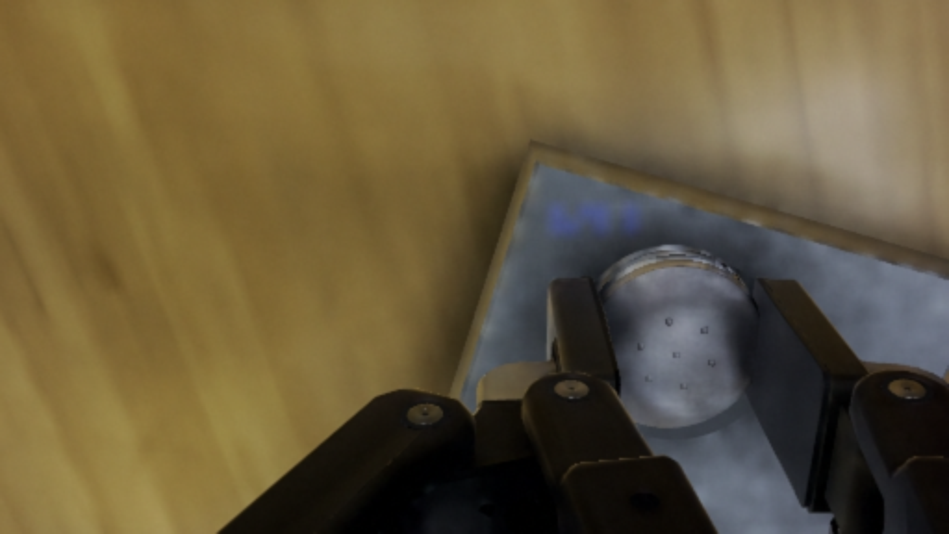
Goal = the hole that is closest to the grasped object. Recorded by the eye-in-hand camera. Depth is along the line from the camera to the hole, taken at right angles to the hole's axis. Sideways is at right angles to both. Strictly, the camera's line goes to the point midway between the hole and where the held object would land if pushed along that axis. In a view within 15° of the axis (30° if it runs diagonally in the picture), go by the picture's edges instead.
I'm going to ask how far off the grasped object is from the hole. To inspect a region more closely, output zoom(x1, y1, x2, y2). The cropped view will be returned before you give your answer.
zoom(480, 70, 920, 510)
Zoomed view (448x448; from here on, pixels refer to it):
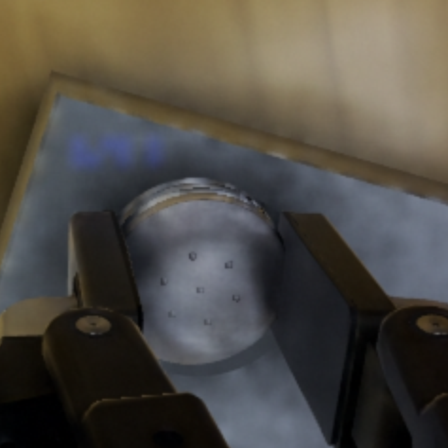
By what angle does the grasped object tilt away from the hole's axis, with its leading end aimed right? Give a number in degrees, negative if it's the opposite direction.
1
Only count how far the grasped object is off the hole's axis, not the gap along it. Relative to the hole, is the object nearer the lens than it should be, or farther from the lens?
Nearer
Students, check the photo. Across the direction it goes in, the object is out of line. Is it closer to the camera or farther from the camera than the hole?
Closer
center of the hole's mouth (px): (205, 286)
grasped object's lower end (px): (189, 262)
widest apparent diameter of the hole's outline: 208 px
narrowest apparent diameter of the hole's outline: 182 px
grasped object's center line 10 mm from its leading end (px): (200, 288)
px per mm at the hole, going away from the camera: 5.1
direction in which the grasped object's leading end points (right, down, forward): [0.00, -0.36, 0.93]
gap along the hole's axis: 4.0 mm
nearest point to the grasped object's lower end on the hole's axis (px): (210, 296)
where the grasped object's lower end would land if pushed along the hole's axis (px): (184, 252)
